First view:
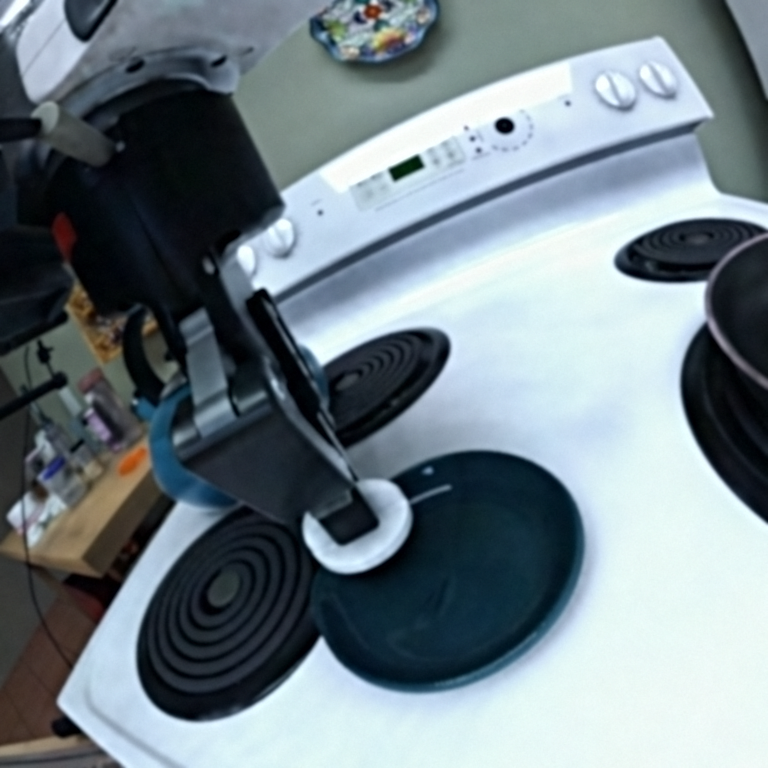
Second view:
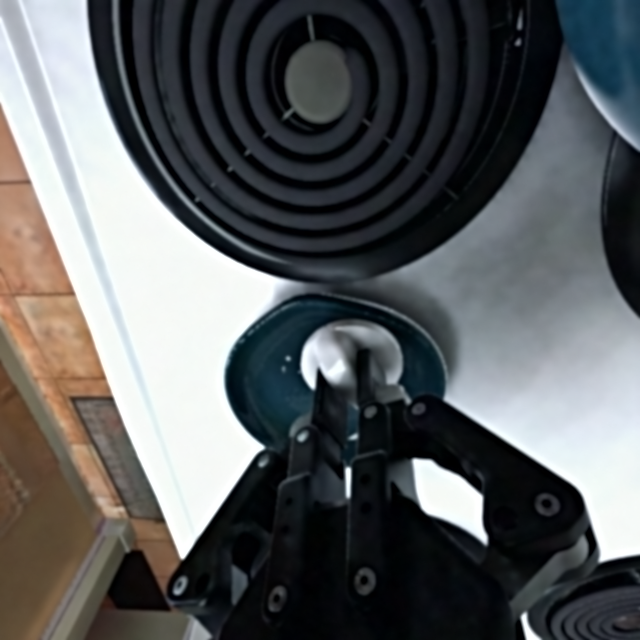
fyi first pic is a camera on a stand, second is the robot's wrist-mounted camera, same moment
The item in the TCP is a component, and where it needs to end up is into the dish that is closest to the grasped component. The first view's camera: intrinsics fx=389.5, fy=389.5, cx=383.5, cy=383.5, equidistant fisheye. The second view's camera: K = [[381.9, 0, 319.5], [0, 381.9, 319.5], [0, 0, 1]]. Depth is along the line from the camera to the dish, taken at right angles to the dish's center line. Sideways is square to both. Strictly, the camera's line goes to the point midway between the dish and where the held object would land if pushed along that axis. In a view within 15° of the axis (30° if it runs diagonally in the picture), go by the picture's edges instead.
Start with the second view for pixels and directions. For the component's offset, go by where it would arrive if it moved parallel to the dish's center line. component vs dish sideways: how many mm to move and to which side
9.8 mm, left

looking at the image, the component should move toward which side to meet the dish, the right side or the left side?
the left side

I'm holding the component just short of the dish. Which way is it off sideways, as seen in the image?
Right.

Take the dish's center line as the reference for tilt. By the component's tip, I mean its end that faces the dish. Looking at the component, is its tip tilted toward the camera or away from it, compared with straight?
toward

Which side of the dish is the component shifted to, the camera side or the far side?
The camera side, 33.2 mm.

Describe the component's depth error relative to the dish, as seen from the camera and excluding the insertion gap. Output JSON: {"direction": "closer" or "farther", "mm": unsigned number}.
{"direction": "closer", "mm": 33.2}
